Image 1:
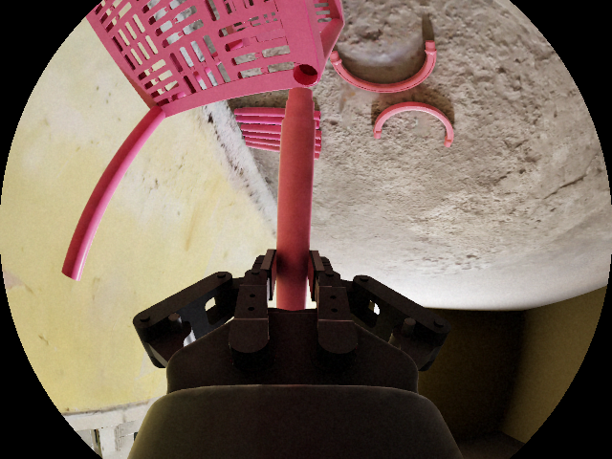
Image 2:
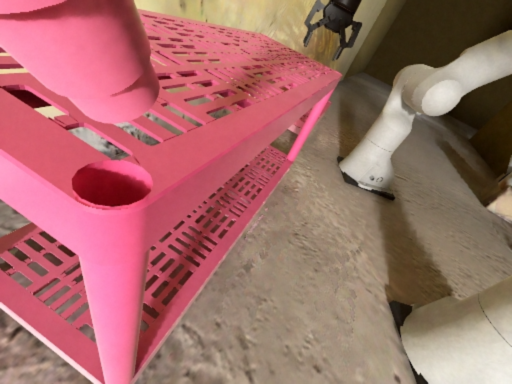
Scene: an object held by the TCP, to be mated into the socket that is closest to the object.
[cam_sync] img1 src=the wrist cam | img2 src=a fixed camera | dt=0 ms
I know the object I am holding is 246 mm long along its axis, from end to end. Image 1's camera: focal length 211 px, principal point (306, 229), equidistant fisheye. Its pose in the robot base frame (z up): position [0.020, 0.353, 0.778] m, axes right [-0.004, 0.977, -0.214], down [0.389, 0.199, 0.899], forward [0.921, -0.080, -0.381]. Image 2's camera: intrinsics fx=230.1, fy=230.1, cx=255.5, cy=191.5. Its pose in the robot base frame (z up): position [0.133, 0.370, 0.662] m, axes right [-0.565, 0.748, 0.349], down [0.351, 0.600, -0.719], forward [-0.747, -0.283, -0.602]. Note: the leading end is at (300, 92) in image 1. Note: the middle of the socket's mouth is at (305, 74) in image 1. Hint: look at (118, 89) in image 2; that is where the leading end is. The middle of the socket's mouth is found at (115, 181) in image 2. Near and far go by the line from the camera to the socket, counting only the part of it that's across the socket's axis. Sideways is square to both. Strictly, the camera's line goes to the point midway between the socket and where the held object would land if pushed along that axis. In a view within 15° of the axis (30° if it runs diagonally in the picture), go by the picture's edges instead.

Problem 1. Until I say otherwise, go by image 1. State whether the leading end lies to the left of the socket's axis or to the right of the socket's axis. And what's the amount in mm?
Right, 4 mm
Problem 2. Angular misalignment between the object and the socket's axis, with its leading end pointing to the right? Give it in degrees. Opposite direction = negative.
-20
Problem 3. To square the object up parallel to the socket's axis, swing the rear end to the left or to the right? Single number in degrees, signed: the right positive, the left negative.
-20
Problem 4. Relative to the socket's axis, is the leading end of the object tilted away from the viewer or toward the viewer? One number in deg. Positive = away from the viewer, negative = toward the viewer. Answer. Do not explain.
-30
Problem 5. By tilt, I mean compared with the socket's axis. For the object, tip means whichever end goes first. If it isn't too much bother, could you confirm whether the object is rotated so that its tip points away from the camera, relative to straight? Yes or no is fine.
No
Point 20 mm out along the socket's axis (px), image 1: (299, 84)
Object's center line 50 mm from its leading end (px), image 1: (297, 155)
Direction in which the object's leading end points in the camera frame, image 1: [0.05, -0.98, -0.20]
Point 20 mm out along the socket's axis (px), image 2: (113, 124)
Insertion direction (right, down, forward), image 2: [-0.35, 0.72, 0.60]
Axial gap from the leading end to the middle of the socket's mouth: 31 mm
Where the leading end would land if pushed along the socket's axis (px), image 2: (119, 189)
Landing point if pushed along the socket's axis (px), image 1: (309, 75)
